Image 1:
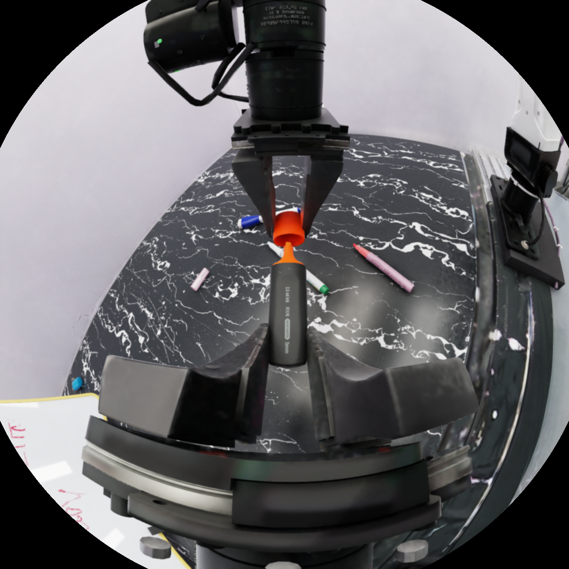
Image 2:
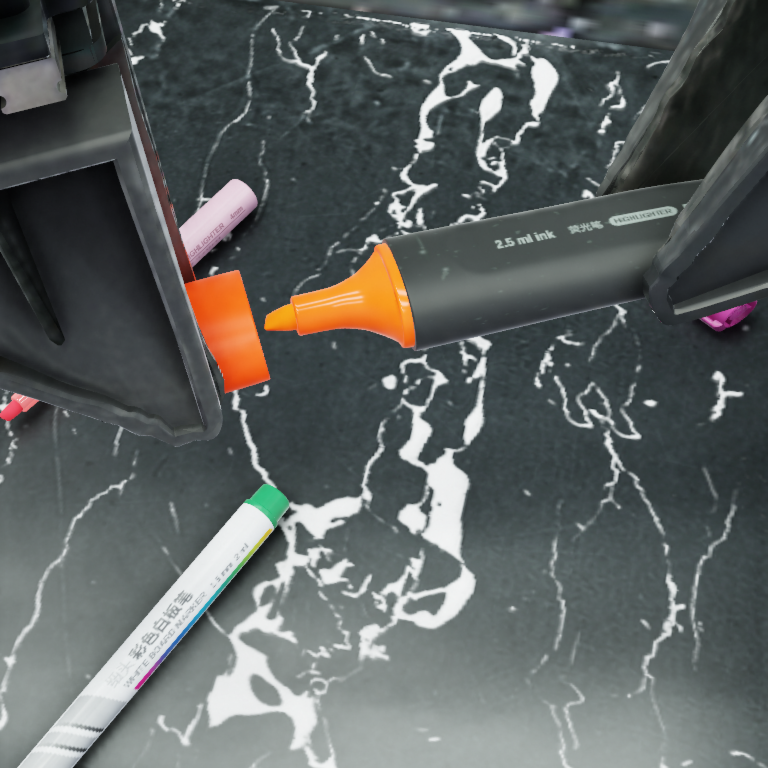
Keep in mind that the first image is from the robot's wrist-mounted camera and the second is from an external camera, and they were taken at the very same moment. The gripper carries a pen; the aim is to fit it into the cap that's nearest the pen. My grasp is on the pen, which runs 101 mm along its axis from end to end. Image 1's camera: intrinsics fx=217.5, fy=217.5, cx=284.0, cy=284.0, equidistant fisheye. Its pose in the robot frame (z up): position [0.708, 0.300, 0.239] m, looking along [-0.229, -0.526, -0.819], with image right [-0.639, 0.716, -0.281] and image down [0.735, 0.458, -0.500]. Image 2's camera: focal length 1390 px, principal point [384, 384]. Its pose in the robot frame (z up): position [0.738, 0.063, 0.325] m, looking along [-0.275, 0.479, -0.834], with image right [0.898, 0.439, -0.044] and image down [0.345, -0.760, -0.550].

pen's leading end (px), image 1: [288, 241]
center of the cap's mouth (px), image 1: [288, 240]
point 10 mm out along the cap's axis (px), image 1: [289, 249]
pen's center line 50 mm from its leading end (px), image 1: [288, 295]
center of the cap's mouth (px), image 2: [254, 323]
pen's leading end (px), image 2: [262, 323]
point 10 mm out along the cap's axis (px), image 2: [303, 310]
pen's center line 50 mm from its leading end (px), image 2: [509, 270]
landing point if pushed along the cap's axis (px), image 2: [254, 325]
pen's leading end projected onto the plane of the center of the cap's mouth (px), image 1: [288, 240]
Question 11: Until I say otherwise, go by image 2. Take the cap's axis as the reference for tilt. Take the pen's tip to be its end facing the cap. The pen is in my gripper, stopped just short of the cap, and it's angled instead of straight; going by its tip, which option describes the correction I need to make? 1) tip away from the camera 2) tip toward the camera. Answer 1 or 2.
1
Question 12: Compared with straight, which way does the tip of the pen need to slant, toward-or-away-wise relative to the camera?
Away from the camera
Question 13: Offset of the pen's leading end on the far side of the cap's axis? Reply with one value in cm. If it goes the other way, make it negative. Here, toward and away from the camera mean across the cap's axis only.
-0.03
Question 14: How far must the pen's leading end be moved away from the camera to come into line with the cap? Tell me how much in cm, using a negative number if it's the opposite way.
0.03
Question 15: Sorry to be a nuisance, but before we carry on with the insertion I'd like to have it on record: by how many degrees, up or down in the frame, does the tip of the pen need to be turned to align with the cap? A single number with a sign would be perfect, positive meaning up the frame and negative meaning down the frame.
-3°
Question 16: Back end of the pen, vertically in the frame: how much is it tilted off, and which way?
3°, down
